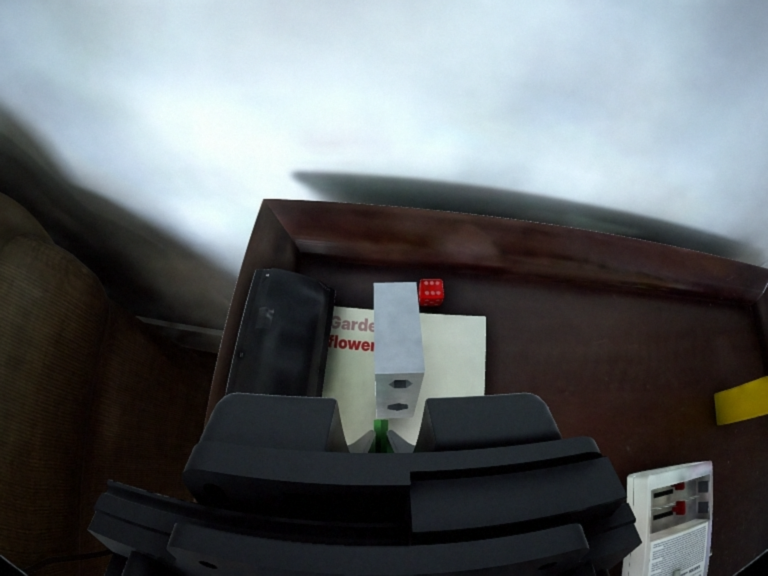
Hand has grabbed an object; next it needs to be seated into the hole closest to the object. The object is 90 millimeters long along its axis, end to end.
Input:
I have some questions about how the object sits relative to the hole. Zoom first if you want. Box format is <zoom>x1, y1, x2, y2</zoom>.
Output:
<zoom>320, 370, 430, 480</zoom>
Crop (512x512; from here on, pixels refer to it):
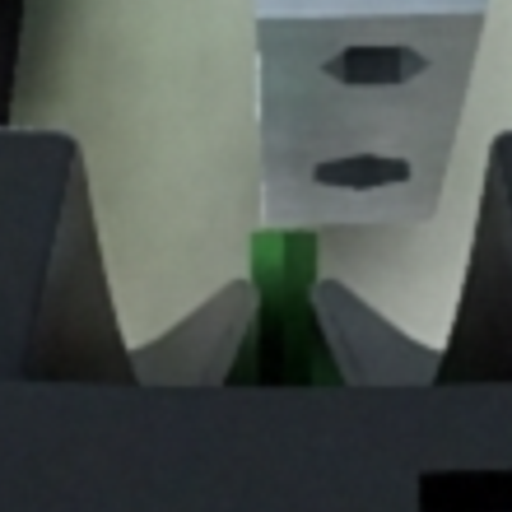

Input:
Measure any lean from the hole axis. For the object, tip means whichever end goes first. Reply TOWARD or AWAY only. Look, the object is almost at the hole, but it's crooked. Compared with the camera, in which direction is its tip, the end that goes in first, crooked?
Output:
TOWARD

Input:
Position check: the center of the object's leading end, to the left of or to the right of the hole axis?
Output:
Left

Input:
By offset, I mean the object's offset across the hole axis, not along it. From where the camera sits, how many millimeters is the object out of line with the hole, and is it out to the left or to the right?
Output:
8 mm, to the left

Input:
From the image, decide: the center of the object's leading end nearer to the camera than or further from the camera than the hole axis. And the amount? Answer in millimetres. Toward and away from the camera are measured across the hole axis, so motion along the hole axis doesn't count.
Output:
Nearer, 1 mm

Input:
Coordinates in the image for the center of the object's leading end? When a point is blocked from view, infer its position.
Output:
[283, 233]

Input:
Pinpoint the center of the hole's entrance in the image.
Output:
[362, 172]

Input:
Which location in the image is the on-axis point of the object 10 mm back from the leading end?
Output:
[284, 329]

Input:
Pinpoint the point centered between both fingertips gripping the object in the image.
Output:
[278, 312]

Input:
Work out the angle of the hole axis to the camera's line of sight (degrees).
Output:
70.6°

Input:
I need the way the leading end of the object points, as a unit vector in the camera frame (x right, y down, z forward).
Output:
[0.00, -0.88, 0.47]

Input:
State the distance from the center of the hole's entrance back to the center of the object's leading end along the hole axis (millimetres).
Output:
7 mm

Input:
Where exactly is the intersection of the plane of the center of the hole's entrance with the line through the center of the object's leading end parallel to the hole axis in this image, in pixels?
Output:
[282, 173]

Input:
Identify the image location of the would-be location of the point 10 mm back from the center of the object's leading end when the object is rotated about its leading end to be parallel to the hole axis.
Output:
[286, 327]

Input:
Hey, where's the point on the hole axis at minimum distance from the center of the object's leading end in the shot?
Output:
[365, 232]
